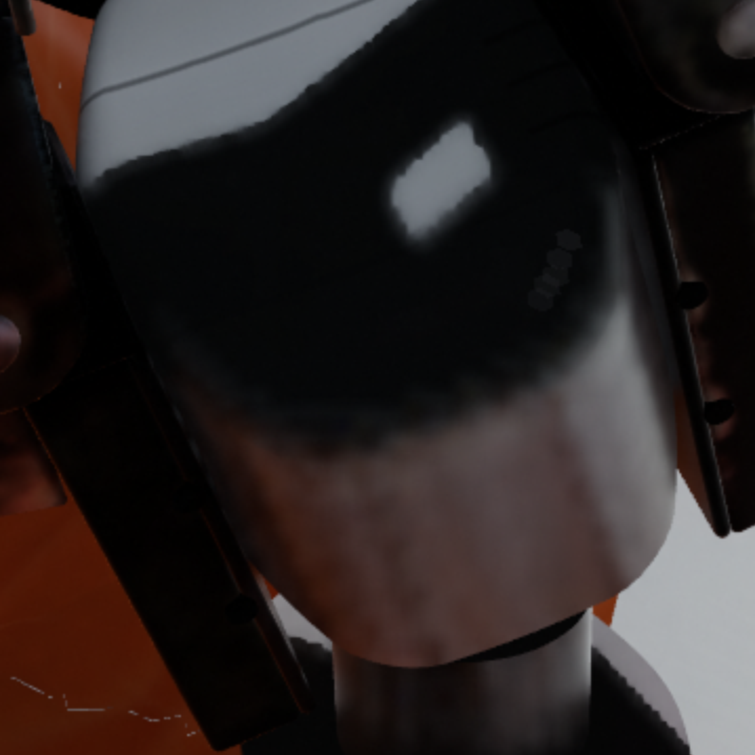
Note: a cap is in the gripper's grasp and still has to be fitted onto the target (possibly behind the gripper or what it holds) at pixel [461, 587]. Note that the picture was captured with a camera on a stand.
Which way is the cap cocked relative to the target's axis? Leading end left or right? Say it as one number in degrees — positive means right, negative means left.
12

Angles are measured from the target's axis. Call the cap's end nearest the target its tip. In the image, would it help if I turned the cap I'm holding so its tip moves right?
No

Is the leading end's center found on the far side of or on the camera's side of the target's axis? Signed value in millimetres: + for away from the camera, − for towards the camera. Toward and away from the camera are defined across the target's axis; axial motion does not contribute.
-3

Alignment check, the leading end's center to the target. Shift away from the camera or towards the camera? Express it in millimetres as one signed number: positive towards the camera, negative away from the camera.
-3

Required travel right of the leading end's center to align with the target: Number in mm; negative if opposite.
3

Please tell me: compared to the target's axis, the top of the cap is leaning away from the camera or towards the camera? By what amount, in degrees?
Towards, 21°
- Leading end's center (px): (418,375)
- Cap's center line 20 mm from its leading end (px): (338,149)
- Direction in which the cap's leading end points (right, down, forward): [0.12, 0.56, 0.82]
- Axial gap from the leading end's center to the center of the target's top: 18 mm
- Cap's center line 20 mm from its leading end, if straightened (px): (412,76)
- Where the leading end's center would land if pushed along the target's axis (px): (422,612)
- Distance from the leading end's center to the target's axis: 4 mm
